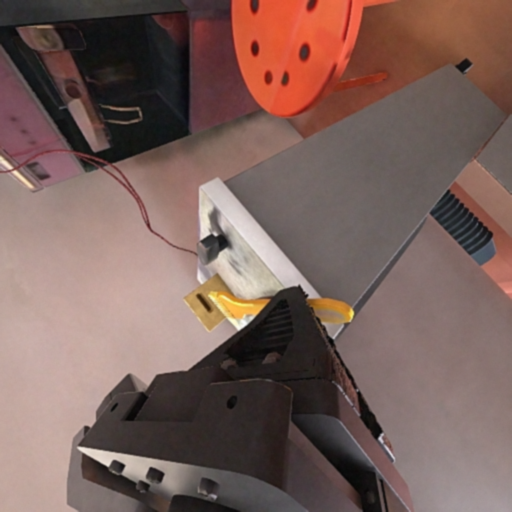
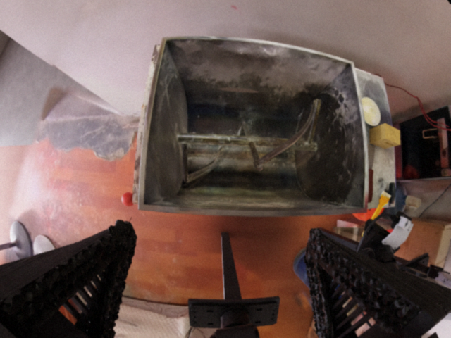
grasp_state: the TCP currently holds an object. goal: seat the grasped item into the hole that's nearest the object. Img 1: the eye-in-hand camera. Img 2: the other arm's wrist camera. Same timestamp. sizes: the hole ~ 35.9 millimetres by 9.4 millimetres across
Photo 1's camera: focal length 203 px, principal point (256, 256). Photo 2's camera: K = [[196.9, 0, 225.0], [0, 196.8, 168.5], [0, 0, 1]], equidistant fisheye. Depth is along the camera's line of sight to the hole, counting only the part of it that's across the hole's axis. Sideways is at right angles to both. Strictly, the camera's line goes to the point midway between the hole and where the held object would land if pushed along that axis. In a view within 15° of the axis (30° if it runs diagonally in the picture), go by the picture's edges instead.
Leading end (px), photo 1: (219, 304)
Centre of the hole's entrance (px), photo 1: (205, 302)
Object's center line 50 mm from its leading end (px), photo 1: (253, 306)
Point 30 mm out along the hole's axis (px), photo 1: (207, 302)
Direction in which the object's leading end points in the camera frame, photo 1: [-0.66, 0.15, 0.74]
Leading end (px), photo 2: (387, 193)
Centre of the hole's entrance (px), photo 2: (389, 143)
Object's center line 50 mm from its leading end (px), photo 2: (378, 210)
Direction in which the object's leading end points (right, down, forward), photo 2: [0.42, -0.89, -0.18]
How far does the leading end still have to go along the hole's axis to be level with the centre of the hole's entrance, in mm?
Unclear from this far: probably 104 to 138 mm. A closer look would help.
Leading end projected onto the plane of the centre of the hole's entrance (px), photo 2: (389, 143)
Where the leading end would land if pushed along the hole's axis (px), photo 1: (204, 304)
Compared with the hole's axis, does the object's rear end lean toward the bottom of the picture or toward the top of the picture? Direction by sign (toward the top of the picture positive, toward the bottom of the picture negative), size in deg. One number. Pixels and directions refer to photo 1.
-1
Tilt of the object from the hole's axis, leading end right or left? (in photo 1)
Left
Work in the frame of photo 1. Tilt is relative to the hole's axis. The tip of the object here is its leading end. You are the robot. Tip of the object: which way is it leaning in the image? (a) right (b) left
b
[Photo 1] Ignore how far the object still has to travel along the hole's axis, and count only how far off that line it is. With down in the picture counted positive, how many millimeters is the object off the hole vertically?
3 mm
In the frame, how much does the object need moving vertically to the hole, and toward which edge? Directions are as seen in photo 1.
3 mm, toward the top edge
